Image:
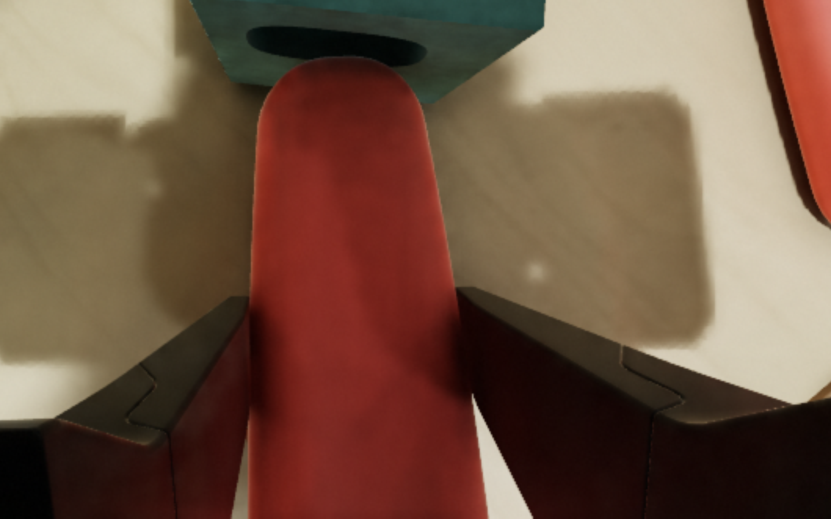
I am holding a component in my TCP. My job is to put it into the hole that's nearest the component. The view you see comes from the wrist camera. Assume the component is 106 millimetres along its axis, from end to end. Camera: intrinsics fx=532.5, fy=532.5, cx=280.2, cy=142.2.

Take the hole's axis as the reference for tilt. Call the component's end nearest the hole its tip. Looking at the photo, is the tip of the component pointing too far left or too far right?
It's pointing too far left.
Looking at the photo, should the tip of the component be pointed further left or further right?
It should be pointed further right.
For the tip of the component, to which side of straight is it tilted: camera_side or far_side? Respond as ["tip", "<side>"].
["tip", "far_side"]
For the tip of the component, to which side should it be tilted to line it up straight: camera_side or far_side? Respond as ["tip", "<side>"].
["tip", "camera_side"]
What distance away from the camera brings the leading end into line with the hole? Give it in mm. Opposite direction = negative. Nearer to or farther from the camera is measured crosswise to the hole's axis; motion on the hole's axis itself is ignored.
-7.5
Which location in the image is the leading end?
[335, 63]
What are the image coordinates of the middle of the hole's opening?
[334, 48]
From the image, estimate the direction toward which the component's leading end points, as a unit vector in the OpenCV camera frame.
[-0.04, -0.97, 0.23]
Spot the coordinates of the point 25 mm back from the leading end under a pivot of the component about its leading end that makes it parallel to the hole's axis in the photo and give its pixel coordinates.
[323, 178]
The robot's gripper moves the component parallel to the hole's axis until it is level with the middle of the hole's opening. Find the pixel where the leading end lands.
[335, 58]
